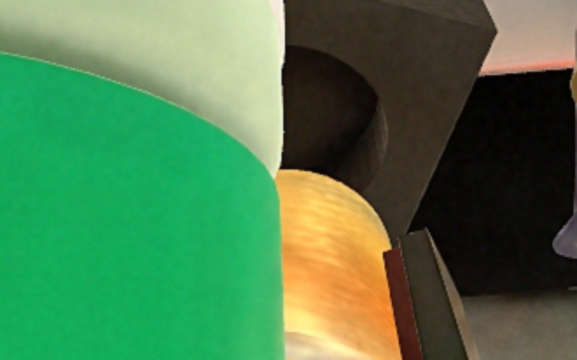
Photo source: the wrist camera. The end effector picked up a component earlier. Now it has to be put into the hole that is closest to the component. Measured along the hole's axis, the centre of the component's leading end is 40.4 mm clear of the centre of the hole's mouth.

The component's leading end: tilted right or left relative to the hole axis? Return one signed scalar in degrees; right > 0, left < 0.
4
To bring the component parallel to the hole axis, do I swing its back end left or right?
right
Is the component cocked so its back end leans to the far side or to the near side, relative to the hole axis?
near side
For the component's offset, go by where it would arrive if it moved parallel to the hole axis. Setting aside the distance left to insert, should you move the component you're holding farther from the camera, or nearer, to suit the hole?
Nearer
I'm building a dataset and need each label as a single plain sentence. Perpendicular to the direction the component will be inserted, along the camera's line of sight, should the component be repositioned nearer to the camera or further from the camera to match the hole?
It should be repositioned nearer to the camera.
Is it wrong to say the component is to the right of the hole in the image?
No
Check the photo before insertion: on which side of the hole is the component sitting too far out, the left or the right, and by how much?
The right, 1.8 mm
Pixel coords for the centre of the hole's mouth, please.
(282,141)
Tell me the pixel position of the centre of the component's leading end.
(290,258)
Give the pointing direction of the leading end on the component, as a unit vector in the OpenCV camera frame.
[0.01, -0.47, 0.88]
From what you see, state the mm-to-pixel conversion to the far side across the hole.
3.2
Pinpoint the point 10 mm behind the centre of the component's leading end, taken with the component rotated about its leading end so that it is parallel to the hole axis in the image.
(290,289)
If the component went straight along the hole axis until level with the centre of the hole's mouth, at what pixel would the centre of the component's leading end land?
(289,156)
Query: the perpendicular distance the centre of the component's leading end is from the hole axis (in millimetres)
5.2
